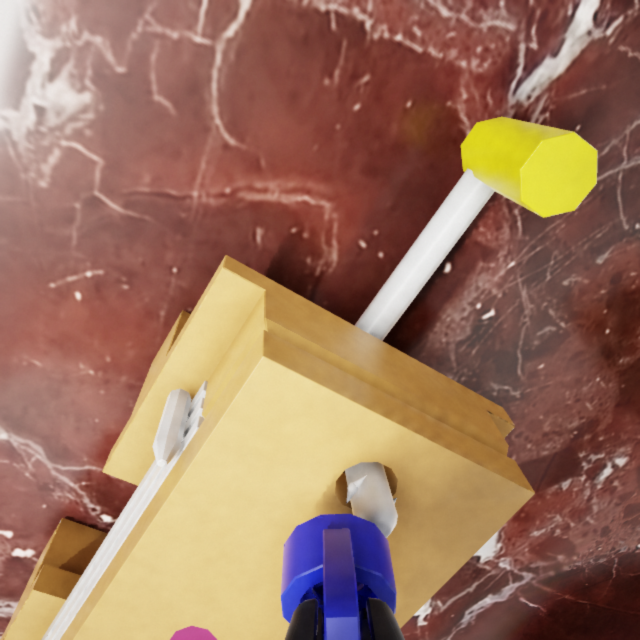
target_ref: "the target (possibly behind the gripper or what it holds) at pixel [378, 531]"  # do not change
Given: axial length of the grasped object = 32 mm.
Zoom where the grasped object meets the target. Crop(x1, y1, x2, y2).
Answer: crop(240, 430, 450, 640)
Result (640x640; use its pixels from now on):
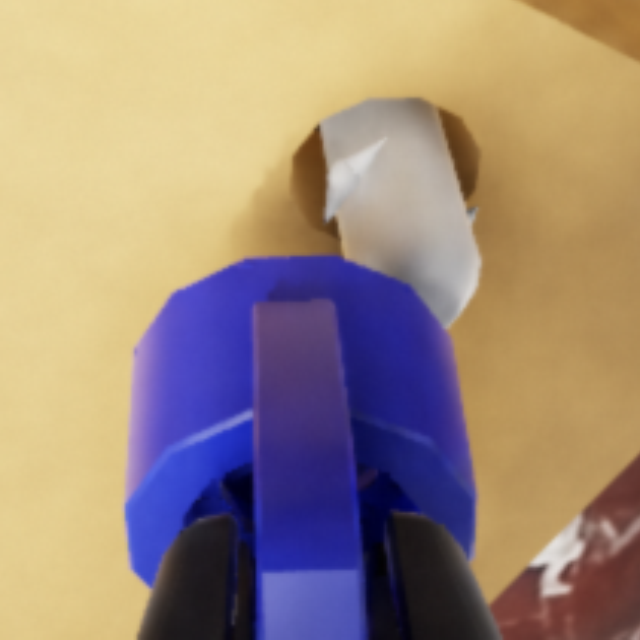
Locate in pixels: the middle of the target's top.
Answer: (423, 310)
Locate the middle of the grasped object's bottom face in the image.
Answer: (293, 367)
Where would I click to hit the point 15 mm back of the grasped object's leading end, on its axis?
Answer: (303, 578)
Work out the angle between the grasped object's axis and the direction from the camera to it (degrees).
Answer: 49°
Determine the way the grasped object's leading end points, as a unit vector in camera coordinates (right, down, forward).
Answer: [-0.01, -0.43, 0.90]
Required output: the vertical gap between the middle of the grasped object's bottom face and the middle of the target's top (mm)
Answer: 2.1 mm
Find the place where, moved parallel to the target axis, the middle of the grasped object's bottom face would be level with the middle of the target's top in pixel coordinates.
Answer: (289, 342)
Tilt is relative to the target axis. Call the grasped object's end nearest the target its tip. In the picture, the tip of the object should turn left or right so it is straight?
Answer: left
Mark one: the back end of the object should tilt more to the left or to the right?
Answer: right
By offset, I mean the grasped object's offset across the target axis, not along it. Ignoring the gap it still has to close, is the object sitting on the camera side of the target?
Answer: No
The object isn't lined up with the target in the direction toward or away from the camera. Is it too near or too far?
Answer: Too far
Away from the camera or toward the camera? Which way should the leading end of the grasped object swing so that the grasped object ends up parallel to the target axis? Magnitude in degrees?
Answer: toward, 1°
